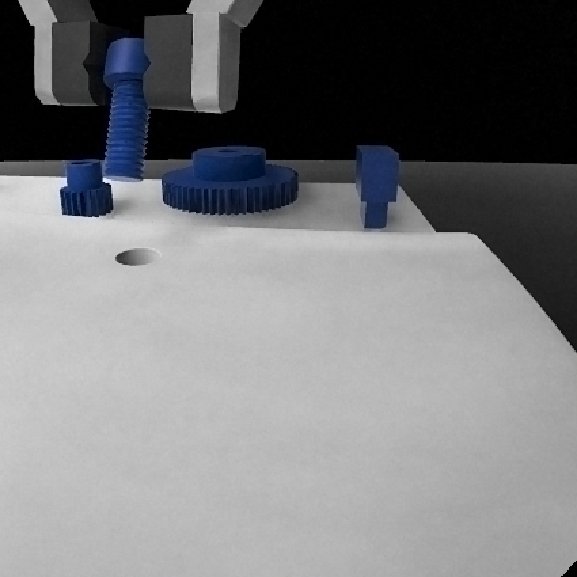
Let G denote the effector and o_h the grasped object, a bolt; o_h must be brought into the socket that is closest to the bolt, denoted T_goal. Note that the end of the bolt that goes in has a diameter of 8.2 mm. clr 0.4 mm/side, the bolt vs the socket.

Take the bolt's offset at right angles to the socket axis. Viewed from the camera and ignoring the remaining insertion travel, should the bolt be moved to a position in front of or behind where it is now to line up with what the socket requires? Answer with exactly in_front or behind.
in_front
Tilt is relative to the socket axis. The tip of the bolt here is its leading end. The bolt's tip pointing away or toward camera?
toward
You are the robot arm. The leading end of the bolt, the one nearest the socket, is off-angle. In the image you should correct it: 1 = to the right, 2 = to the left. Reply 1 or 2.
1
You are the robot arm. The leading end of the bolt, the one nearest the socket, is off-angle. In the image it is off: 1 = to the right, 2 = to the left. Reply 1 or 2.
2
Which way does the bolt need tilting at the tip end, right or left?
Right
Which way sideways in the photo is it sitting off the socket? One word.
left
